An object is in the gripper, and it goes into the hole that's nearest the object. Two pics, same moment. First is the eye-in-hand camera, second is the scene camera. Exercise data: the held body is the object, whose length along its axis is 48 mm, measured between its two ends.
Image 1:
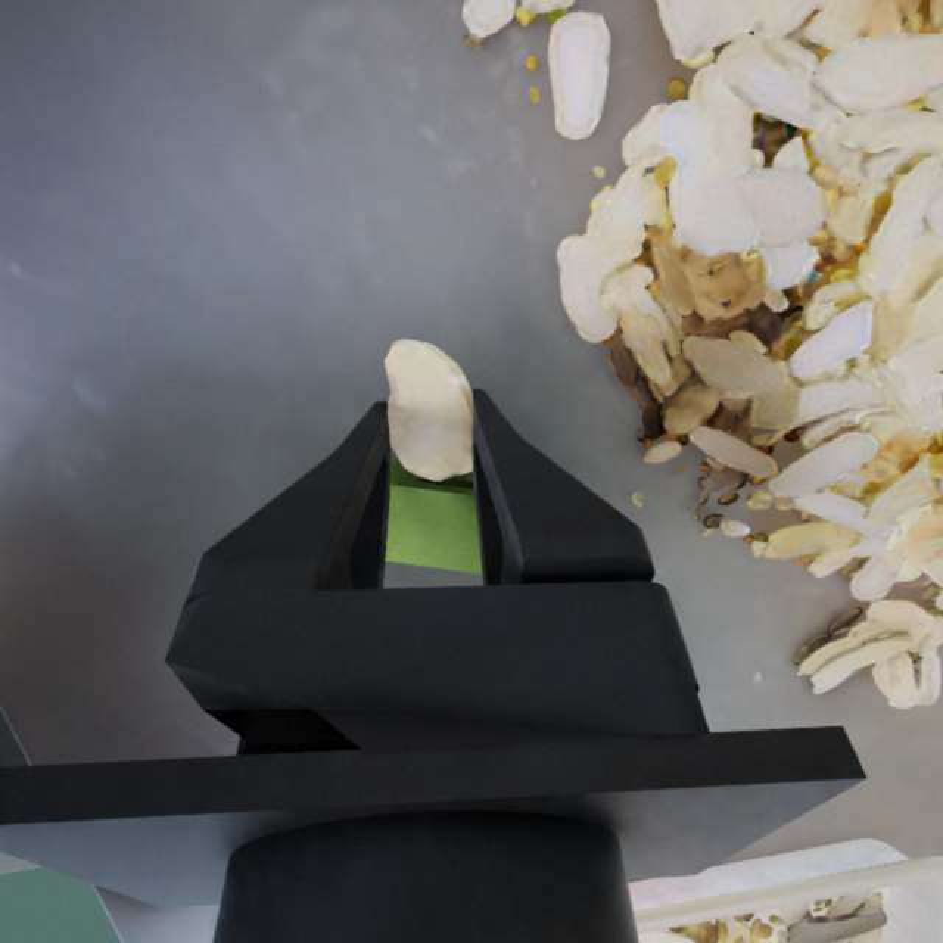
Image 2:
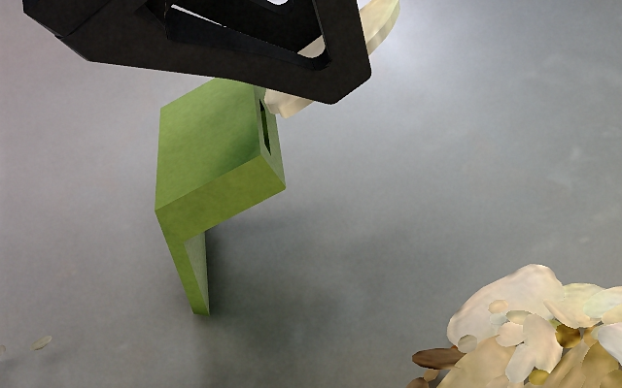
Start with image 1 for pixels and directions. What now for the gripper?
Tilt the object's tail end 9° right and 6° away from the camera, pivoting on its leading end. Shift the object 5.8 mm right and 0.9 mm away from the camera. Then guide it straight in.
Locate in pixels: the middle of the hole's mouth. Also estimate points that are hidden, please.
(461, 484)
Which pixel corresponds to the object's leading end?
(442, 479)
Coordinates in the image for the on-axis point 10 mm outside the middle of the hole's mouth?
(463, 457)
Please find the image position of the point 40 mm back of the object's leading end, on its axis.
(420, 366)
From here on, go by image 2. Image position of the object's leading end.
(266, 107)
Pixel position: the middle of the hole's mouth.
(264, 125)
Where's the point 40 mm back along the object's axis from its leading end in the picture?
(377, 17)
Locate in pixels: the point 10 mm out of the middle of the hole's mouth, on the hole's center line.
(295, 108)
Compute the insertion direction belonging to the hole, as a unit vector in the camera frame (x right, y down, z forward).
[-0.87, 0.44, 0.22]
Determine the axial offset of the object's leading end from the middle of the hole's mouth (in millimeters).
2.0 mm
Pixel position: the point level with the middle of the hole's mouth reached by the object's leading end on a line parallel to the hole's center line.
(260, 110)
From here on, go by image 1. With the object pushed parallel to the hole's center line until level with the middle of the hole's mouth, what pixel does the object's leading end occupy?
(441, 484)
